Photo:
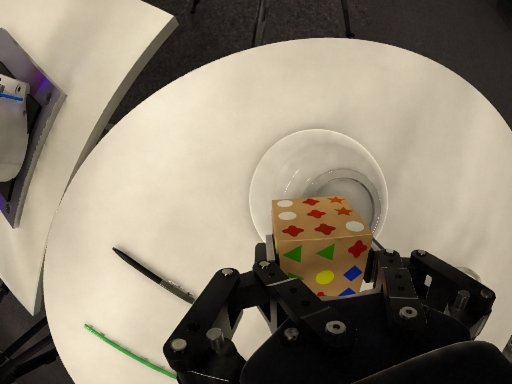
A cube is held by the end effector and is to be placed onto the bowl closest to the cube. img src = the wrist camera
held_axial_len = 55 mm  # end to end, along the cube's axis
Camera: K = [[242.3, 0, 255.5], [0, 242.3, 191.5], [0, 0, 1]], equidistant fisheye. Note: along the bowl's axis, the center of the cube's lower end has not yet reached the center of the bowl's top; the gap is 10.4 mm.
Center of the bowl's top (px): [341, 213]
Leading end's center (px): [307, 229]
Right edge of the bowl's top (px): [372, 212]
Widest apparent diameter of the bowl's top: 71 px
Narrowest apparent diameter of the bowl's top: 63 px
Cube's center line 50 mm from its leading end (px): [322, 272]
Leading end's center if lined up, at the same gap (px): [346, 216]
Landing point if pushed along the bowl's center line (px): [304, 225]
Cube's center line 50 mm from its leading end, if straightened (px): [325, 253]
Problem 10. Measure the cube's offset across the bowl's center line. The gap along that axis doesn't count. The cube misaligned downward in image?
Yes
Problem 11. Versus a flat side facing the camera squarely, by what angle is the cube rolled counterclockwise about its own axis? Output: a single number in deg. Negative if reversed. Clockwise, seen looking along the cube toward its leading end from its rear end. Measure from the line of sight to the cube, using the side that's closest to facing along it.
-19
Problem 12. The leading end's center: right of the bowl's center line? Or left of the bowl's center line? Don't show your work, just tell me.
Left
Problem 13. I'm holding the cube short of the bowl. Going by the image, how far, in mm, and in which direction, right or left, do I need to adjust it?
31.5 mm, right
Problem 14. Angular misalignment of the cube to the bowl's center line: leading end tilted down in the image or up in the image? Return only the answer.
Up
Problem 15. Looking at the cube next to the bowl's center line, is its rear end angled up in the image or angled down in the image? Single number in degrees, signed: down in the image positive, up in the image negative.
15
